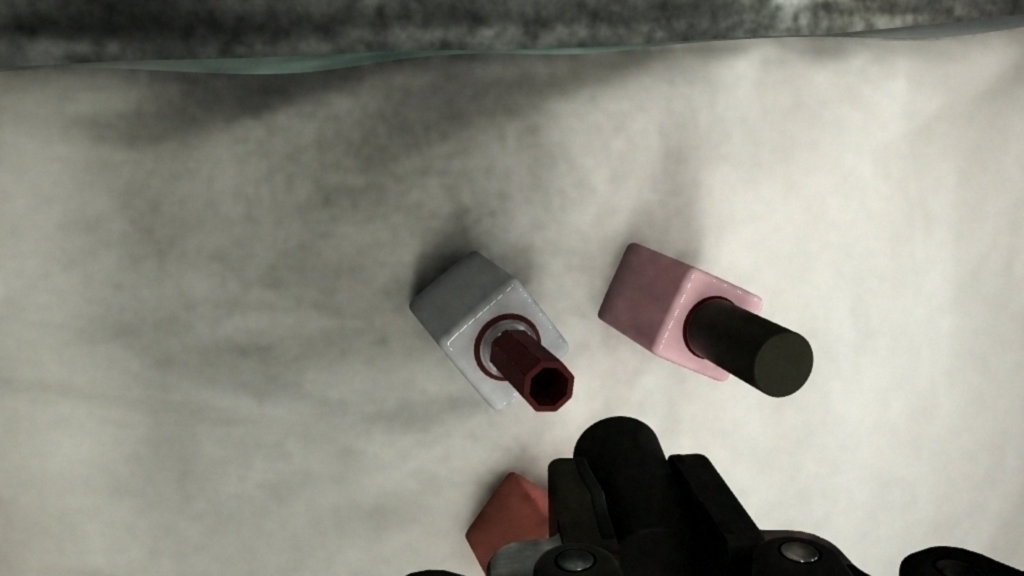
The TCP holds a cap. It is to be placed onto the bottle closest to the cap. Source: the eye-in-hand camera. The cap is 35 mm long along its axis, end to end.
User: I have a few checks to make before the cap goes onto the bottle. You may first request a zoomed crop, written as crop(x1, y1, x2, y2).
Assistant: crop(480, 266, 790, 576)
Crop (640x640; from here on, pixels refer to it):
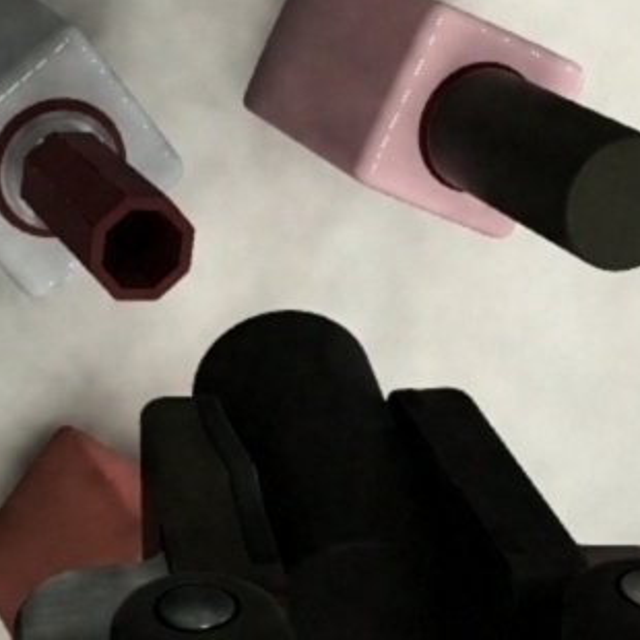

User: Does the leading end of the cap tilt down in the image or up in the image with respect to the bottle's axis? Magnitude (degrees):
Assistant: Up, 9 degrees

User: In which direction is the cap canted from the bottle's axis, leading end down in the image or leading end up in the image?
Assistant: Up

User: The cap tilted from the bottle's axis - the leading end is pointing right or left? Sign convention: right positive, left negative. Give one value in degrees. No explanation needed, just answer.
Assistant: 13

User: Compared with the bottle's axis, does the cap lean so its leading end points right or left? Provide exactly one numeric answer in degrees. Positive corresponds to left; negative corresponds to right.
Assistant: -13

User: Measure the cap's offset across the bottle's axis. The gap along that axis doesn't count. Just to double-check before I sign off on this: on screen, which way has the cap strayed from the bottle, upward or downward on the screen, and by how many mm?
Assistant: Downward, 1.5 mm

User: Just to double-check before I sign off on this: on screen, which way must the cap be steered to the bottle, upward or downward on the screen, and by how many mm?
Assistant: Upward, 1.5 mm

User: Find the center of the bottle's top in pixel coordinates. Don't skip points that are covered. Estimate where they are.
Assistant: [142, 248]

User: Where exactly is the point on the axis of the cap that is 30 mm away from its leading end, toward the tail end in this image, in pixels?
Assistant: [347, 592]

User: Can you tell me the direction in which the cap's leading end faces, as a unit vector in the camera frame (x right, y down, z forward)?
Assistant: [-0.07, -0.37, 0.93]

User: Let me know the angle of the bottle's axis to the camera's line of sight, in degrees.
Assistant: 27 degrees

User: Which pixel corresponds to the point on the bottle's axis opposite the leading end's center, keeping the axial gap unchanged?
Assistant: [273, 373]

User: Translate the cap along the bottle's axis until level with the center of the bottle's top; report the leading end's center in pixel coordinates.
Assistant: [150, 261]

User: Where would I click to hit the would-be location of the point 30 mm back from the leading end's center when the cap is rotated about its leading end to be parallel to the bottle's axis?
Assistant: [434, 534]
